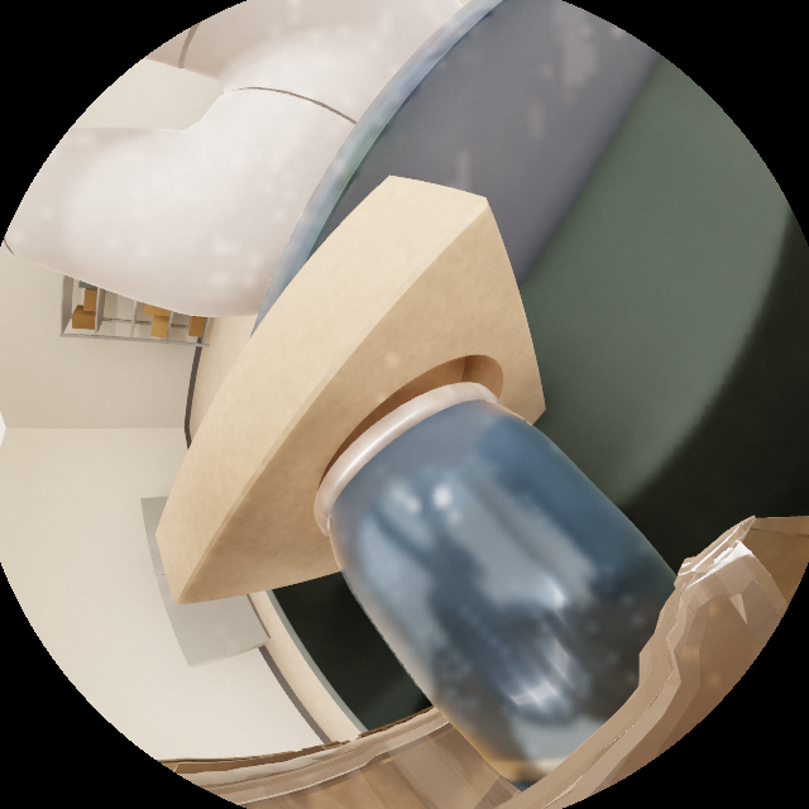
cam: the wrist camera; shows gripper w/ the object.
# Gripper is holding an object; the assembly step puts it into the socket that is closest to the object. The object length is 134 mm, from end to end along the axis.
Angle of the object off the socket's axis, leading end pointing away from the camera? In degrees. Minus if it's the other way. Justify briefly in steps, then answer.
If it were straight, the object would be seen about 70° from end-on
It's seen about 67° from end-on
Its back end leans 70 - 67 = 3° closer to the camera, so its leading end points farther from the camera
Answer: 3
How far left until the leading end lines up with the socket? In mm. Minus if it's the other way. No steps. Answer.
-4.2
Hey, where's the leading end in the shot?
(413,469)
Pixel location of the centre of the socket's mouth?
(421,452)
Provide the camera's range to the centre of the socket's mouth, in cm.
7.3 cm
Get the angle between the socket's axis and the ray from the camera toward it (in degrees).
69 deg
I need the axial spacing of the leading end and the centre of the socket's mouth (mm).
2.1 mm
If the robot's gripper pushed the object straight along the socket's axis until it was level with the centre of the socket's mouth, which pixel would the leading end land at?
(408,463)
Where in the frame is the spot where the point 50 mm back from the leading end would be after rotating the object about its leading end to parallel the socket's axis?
(553,628)
